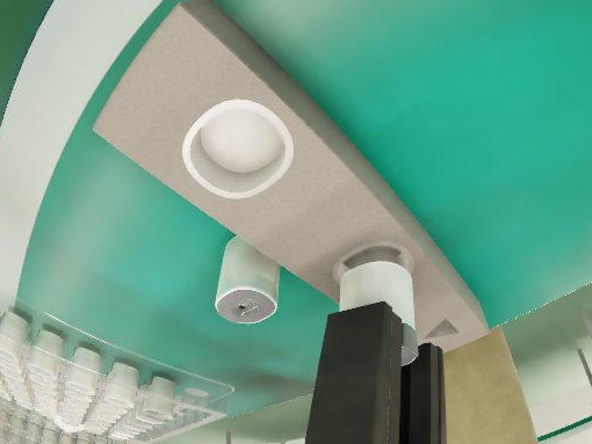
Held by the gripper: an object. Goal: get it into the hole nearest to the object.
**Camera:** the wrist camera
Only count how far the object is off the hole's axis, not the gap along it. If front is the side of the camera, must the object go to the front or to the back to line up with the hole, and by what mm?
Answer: To the back, 1.4 mm.
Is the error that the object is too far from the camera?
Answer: No
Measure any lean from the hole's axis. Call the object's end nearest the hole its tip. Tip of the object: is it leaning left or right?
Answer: Right.
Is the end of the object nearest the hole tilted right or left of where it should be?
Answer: right
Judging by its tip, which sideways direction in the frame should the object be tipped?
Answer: Left
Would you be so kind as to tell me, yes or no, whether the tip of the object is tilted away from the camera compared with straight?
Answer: No
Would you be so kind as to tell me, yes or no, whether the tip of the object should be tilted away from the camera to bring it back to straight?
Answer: Yes
